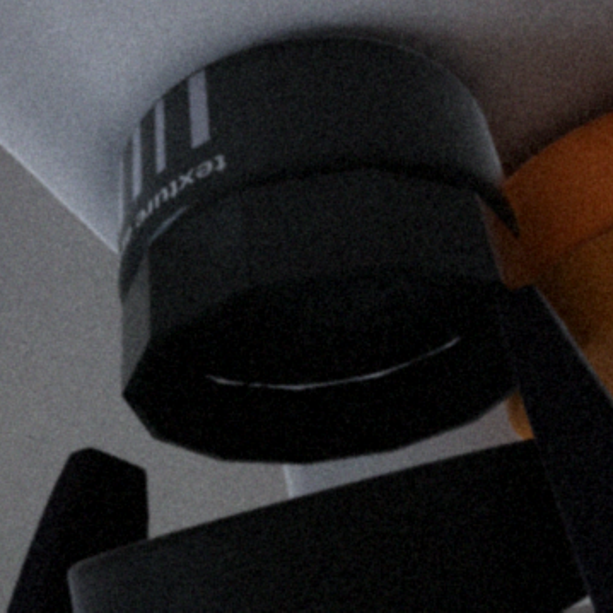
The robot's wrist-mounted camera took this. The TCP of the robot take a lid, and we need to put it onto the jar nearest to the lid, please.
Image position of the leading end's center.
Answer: (316, 501)
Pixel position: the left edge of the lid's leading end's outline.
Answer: (79, 565)
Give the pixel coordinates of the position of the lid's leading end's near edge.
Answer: (319, 490)
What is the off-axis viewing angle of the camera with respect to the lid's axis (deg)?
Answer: 88 degrees
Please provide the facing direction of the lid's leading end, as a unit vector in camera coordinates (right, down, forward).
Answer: [-0.25, -0.93, 0.26]
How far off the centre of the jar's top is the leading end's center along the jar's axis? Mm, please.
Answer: 16 mm
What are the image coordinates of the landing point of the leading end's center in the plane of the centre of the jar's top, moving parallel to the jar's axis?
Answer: (303, 402)
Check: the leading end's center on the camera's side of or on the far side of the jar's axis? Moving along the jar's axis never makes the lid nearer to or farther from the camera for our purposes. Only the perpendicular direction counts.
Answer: Far side
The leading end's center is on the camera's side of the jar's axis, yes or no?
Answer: No
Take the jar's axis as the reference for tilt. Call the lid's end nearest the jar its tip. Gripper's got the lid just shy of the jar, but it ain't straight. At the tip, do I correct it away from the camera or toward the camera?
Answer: Away
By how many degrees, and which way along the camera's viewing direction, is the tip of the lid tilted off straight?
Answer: 16° toward the camera
